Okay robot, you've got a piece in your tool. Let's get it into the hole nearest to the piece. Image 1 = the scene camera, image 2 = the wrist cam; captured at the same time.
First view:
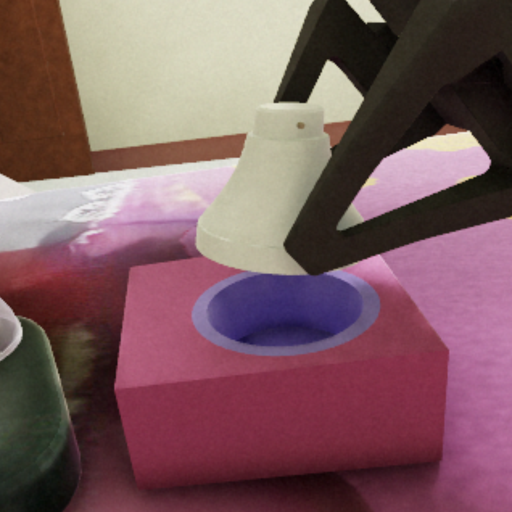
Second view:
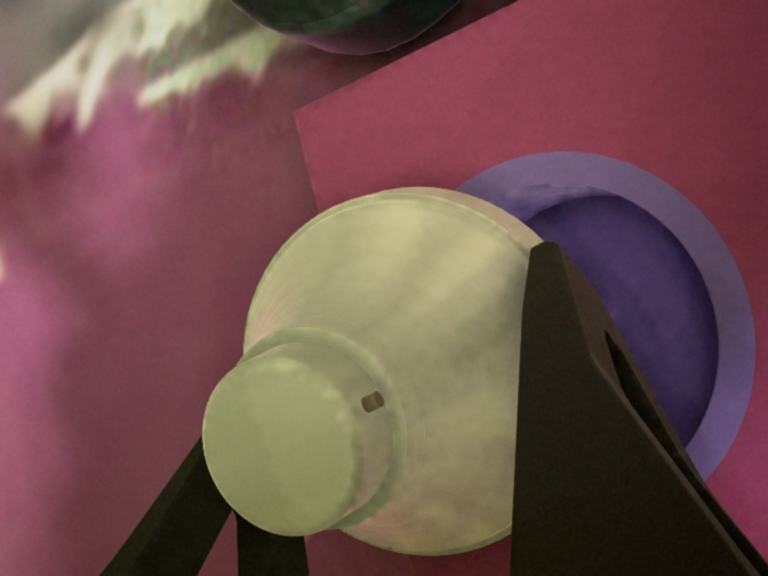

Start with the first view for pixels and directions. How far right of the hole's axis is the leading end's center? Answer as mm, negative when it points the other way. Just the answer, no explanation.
0
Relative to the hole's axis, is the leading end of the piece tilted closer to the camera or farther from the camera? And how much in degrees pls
Closer, 5 degrees
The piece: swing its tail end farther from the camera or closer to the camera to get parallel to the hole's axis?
Closer
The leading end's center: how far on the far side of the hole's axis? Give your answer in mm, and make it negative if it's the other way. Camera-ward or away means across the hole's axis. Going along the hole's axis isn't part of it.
-12
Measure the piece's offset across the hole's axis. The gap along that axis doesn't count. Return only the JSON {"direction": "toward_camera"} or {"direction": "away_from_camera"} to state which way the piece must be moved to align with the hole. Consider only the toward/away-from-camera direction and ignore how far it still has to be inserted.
{"direction": "away_from_camera"}
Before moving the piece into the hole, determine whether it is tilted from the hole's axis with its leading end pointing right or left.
Left
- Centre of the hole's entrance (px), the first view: (282, 304)
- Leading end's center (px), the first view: (279, 244)
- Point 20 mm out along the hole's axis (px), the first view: (279, 259)
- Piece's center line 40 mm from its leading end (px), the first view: (288, 129)
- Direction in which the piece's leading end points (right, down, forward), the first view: [0.02, 0.91, 0.41]
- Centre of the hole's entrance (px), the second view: (551, 343)
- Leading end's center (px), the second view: (420, 366)
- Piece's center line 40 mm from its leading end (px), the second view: (305, 432)
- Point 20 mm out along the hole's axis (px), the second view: (509, 350)
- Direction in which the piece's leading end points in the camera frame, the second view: [0.40, -0.13, 0.91]
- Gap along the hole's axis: 31 mm
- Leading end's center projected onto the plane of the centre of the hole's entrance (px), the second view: (495, 354)
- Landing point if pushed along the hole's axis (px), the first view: (284, 319)
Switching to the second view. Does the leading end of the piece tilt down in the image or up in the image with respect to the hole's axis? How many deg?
Up, 8 degrees
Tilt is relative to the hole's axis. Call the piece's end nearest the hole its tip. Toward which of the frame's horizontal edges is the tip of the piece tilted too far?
Toward the top edge
